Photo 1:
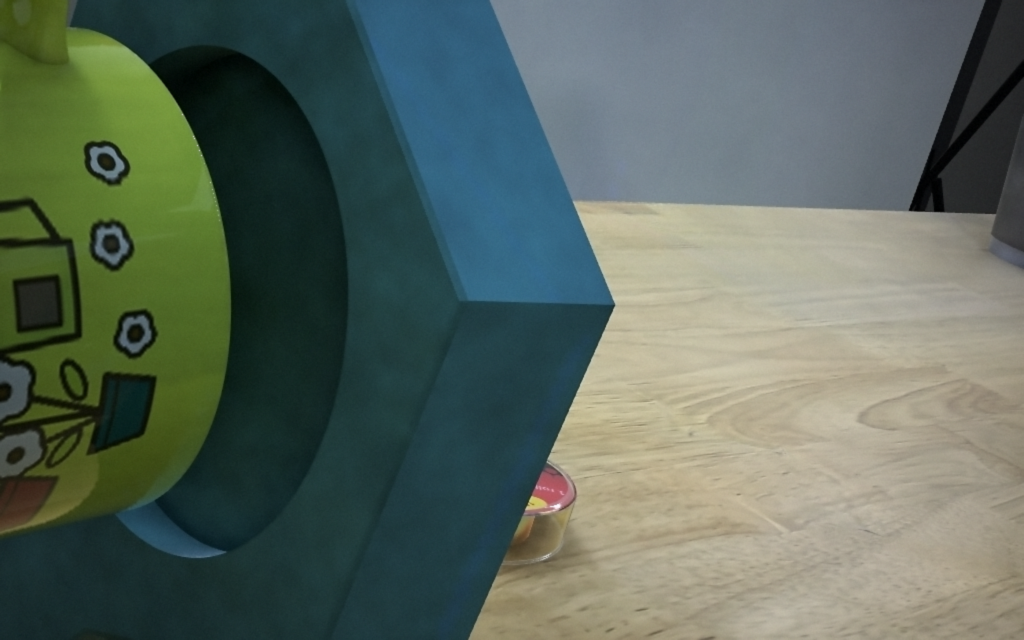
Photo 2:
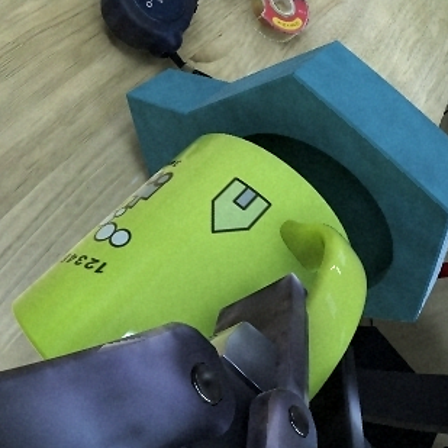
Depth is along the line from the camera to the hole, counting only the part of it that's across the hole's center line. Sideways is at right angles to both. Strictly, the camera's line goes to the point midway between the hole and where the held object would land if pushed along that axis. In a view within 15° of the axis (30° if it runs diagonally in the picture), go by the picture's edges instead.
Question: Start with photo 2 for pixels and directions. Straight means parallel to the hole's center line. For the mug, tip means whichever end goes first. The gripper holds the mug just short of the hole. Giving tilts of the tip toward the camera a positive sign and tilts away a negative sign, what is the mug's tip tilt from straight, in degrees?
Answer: +8°
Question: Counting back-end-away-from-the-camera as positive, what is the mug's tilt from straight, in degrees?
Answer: 8 degrees
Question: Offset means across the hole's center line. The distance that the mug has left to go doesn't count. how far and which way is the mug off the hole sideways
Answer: 12.2 mm left
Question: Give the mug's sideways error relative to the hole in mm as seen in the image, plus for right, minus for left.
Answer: -12.2 mm
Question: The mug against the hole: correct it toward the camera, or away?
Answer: away
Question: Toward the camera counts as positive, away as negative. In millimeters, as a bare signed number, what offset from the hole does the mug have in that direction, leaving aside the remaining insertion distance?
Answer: 5.1
